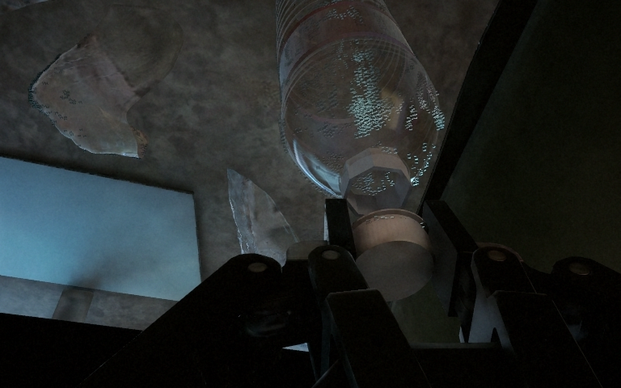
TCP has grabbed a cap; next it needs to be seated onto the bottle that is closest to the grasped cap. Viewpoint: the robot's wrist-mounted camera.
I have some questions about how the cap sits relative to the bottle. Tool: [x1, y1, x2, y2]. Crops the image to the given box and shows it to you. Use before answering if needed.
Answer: [280, 110, 470, 300]
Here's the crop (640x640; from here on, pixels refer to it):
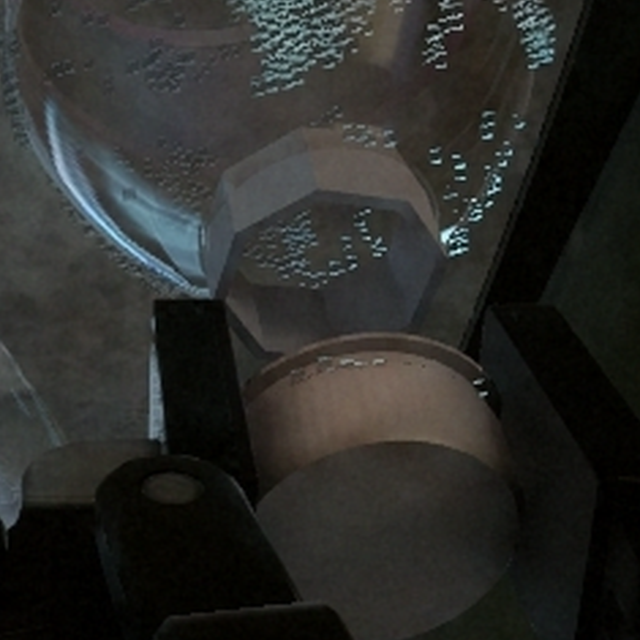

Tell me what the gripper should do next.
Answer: Tilt the cap's tail end 3° farther from the camera, pivoting on its leading end. Shift the cap 0.0018 m right and 0.0074 m closer to the camera. Then push it straight on.

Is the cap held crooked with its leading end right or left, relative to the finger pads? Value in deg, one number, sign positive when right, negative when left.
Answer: -4

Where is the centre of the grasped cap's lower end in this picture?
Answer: [354, 449]

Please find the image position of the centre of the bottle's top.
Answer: [329, 283]

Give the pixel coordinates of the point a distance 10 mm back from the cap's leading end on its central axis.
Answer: [375, 520]

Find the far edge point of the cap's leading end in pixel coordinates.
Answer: [381, 552]

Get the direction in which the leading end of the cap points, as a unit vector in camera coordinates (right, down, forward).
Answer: [-0.08, -0.59, 0.81]

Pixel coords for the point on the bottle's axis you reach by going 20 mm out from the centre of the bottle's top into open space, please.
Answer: [365, 418]

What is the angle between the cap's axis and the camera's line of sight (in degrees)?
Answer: 44°

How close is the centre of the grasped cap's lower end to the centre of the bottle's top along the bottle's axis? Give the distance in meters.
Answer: 0.0167 m

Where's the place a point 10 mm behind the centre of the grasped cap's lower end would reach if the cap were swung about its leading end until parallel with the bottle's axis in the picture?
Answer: [373, 525]

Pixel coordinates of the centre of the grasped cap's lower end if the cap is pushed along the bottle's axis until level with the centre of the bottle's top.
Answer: [325, 338]
